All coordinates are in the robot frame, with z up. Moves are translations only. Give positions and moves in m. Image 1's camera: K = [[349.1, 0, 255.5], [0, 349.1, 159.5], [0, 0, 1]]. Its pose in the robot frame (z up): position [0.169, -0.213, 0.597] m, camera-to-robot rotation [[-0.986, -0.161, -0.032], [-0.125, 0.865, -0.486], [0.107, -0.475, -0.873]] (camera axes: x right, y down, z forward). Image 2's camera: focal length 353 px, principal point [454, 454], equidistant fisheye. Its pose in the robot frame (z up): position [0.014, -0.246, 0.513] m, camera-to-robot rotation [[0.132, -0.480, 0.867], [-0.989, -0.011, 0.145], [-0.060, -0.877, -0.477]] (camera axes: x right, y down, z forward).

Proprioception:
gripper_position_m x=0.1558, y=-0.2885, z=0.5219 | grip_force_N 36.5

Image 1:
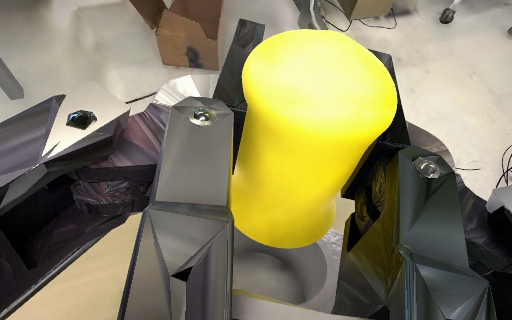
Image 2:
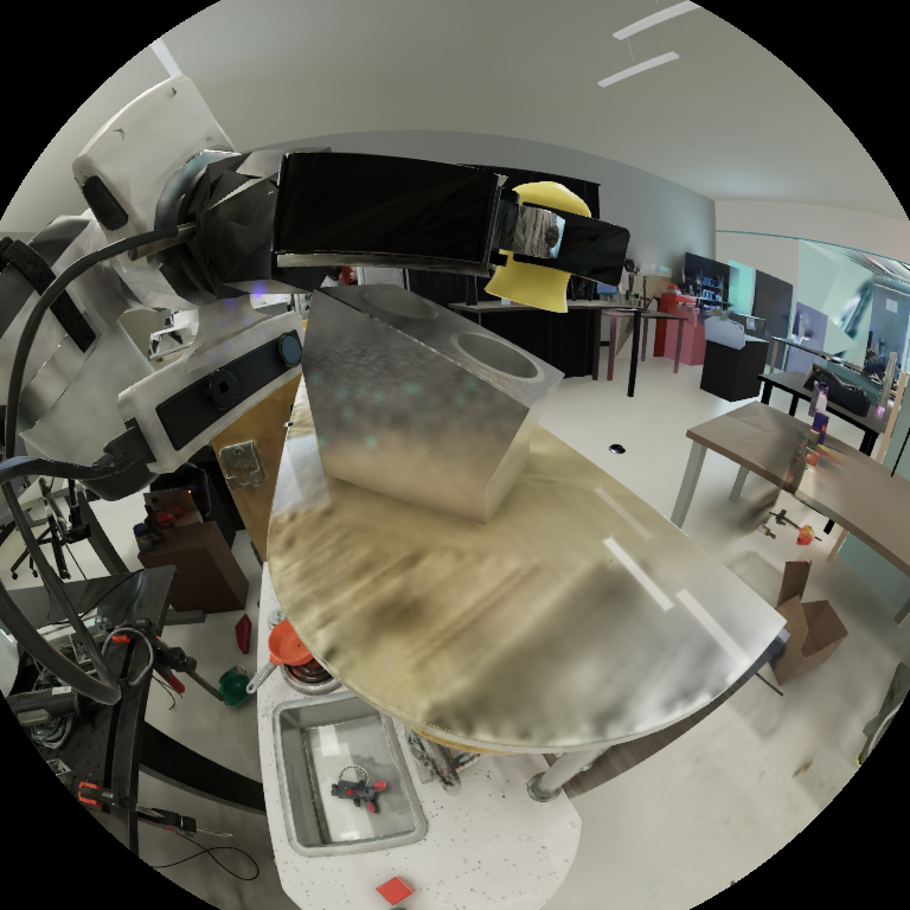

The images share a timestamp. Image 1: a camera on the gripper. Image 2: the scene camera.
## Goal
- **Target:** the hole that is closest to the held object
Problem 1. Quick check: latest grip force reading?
36.5 N
